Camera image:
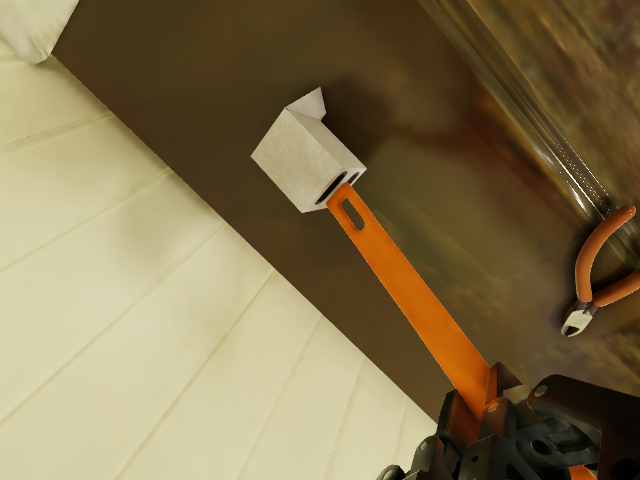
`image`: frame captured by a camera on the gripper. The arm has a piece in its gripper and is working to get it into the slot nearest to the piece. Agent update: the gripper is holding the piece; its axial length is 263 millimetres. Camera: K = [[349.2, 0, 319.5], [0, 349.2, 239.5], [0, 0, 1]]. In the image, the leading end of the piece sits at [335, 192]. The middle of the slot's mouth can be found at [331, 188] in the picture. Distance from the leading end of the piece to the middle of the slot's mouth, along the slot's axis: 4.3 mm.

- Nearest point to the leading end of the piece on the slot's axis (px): [335, 193]
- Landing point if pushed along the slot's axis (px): [331, 187]
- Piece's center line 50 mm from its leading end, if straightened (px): [388, 248]
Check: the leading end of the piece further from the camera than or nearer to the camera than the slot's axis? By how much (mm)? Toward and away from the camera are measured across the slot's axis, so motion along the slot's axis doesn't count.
Unclear from this view: probably between 6.0 mm nearer and 5.0 mm further. I'd look again from closer, or from another side.
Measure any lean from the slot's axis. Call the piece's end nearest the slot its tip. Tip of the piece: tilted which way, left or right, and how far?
6° to the right
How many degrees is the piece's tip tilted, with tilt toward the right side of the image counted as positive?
6°
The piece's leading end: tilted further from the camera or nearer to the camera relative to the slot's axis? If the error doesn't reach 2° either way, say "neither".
Further
